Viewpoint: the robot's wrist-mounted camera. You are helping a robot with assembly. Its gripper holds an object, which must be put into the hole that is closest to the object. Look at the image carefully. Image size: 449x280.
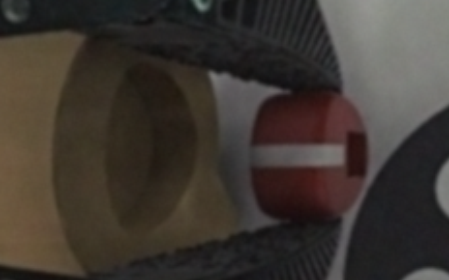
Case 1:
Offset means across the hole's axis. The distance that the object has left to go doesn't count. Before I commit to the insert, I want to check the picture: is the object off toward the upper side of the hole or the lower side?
It's off toward the lower side in the picture.

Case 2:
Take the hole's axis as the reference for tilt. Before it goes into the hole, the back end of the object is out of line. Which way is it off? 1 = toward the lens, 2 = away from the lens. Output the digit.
1

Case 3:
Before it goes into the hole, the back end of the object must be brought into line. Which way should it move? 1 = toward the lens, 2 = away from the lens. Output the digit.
2

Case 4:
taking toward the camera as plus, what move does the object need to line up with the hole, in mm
+25 mm

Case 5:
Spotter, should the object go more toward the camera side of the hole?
Yes

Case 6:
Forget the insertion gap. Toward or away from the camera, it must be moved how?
Toward the camera
